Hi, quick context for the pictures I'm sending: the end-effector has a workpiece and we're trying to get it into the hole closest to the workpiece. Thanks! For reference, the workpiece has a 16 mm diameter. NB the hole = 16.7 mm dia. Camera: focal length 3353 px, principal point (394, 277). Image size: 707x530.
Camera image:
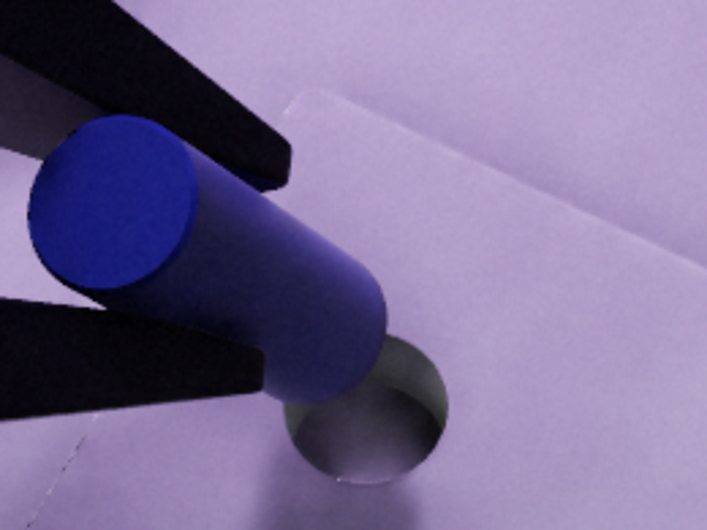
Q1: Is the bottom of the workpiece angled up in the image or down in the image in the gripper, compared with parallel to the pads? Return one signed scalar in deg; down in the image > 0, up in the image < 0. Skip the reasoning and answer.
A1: -0.1
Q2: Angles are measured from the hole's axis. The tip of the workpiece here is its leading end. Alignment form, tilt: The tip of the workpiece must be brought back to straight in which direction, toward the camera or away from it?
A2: The tip must be brought back 9.6° toward the camera.
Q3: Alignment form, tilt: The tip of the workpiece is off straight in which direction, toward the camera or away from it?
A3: The tip is off straight by 9.6° away from the camera.
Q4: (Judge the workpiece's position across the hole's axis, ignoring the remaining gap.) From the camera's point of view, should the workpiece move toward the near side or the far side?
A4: Toward the near side.
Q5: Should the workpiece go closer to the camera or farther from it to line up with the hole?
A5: Closer
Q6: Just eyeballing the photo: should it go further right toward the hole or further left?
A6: It should go further right.
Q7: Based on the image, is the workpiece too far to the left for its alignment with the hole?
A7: Yes
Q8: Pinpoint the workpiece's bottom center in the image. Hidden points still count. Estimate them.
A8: (313, 327)
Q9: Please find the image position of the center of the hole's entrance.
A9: (365, 406)
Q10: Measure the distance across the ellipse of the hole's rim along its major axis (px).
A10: 163 px
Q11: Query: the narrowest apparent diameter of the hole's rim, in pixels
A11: 149 px
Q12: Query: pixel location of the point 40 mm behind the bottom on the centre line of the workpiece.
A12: (152, 229)
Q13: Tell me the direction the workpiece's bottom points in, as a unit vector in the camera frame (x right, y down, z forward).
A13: [0.33, 0.23, 0.91]
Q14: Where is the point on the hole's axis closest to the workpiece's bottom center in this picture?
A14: (362, 343)
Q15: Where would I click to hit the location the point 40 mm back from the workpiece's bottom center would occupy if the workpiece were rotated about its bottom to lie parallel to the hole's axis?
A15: (296, 141)
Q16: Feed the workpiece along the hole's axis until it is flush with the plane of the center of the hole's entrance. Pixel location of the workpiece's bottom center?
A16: (318, 391)
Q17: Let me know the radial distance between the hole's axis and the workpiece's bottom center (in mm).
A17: 5 mm
